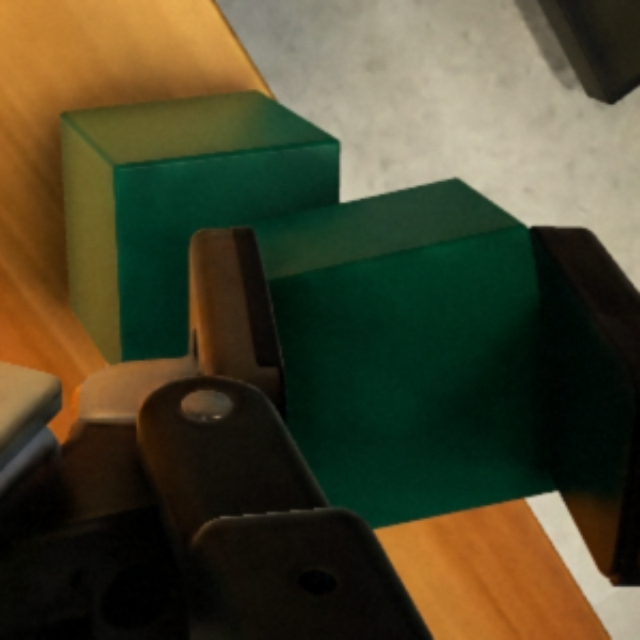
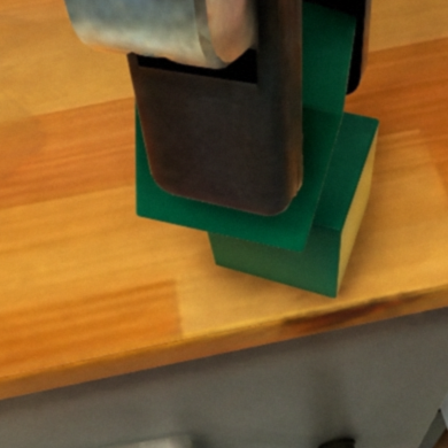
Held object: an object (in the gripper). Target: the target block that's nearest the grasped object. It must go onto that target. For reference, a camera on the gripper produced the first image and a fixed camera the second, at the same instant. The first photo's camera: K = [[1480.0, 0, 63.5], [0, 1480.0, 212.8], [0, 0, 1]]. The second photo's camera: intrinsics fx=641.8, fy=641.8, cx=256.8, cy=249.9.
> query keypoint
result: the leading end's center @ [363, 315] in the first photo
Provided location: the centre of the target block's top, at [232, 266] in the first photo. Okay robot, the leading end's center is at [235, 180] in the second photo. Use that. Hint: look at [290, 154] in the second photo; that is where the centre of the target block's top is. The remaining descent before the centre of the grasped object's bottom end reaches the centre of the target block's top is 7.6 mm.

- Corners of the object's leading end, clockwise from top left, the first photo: [222, 228], [459, 175], [501, 401], [270, 450]
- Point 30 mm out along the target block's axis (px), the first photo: [328, 360]
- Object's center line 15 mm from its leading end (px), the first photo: [387, 350]
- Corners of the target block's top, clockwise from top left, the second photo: [246, 88], [381, 117], [341, 232], [194, 194]
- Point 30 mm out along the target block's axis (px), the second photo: [285, 36]
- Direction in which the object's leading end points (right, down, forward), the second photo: [-0.13, 0.66, 0.74]
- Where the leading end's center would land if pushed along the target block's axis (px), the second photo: [239, 203]
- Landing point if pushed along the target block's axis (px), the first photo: [338, 294]

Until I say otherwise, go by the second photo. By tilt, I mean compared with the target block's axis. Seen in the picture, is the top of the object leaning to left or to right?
right

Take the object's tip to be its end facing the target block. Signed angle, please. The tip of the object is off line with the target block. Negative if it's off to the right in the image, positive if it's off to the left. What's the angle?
12°

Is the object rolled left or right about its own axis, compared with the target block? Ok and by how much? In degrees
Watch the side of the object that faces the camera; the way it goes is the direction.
9° right

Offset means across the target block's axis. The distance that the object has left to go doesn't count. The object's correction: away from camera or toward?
Away from the camera.

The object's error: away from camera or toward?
Toward the camera.

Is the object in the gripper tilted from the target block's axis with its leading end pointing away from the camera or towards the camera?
Towards

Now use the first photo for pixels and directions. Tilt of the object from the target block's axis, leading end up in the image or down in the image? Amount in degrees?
7° down

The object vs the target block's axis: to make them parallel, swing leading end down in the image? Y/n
No

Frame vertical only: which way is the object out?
Toward the bottom

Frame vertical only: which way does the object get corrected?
Toward the top
